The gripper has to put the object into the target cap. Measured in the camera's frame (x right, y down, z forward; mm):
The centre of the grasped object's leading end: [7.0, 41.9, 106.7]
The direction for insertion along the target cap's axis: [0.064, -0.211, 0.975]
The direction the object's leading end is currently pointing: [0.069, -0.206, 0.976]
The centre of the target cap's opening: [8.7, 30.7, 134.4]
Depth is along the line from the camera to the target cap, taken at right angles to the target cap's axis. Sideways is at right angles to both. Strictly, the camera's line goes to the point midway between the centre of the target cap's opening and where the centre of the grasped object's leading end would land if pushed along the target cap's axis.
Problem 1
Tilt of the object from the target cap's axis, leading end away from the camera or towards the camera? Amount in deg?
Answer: Away, 0.3°

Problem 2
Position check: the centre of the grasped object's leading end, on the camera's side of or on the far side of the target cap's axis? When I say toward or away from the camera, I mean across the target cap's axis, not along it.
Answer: Far side

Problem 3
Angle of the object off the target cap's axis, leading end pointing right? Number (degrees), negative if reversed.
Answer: 0.3
